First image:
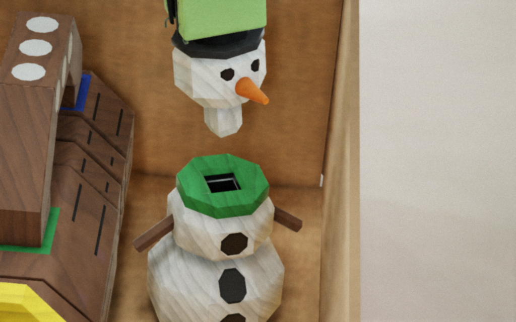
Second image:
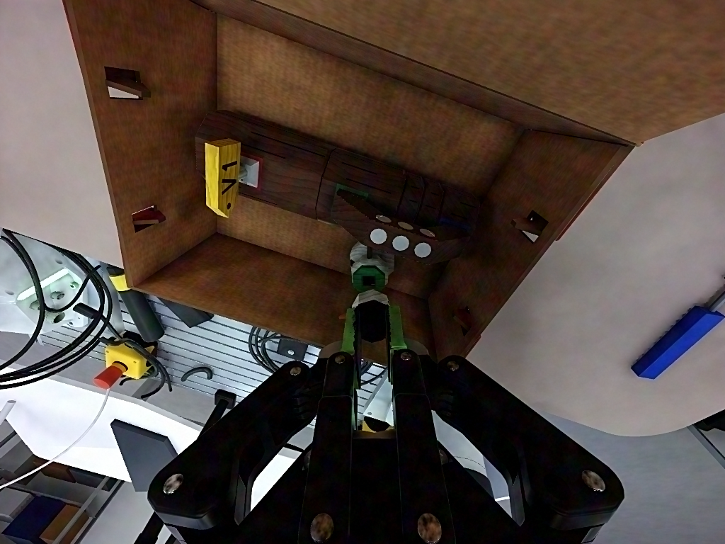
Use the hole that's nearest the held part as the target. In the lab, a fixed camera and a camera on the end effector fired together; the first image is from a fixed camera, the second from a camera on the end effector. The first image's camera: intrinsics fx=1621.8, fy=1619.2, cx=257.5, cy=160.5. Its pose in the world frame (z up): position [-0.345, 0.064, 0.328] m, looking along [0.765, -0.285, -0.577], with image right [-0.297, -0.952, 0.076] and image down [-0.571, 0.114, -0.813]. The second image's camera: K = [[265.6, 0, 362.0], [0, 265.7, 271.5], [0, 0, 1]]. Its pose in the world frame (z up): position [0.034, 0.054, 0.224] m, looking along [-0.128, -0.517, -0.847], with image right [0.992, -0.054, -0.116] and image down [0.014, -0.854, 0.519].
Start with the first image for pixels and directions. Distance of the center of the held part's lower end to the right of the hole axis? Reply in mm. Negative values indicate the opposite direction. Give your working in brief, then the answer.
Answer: Leading end at (223, 132), hole at (222, 179)
Gap along the axis ≈ 14.6 mm
Pushed straight in, it lands at (220, 173)
Its miss has a component of 2.6 px to the left
Scale that way ≈ 3.46 px/mm
Offset = 2.6 / 3.46 = 0.8 mm
Answer: -0.8
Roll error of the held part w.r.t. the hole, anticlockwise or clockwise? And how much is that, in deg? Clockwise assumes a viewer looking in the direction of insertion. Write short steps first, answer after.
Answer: Across its leading end, its midline runs from (214, 135) to (233, 128)
Matched to the hole, that would run from (212, 134) to (235, 129)
So it's rolled about 16° anticlockwise
Answer: 16 deg anticlockwise
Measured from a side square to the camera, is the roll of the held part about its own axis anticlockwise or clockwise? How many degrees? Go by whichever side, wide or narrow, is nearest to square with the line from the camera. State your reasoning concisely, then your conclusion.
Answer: Across its leading end, its midline runs from (214, 135) to (233, 128)
Square to the camera, that would run from (212, 132) to (235, 131)
So it's rolled about 31° anticlockwise
Answer: 31 deg anticlockwise
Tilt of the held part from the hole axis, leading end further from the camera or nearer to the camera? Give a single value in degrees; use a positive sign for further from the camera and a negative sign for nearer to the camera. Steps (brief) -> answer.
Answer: If it were straight, the held part would be seen about 56° from end-on
It's seen about 61° from end-on
Its rear end leans 61 - 56 = 5° further from the camera, so its leading end points nearer to the camera
Answer: -5
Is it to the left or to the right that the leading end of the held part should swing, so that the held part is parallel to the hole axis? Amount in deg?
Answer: 7 deg left
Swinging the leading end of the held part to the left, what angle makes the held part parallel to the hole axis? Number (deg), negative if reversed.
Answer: 7
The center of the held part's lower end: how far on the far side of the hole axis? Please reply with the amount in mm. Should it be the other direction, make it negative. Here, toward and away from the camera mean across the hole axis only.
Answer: 2.8
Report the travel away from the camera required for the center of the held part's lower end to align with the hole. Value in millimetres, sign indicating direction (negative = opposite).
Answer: -2.8
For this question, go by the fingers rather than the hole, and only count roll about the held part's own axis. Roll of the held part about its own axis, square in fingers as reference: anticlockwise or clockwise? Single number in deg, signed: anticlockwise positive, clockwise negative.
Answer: 16
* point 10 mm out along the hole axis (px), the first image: (225, 151)
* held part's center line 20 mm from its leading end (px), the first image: (220, 69)
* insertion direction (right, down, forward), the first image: [-0.08, 0.81, 0.58]
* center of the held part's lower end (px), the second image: (370, 293)
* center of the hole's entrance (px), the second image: (368, 281)
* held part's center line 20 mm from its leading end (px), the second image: (371, 308)
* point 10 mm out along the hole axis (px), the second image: (367, 289)
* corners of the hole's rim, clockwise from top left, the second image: (361, 276), (375, 276), (375, 287), (362, 287)
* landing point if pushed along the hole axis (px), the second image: (372, 282)
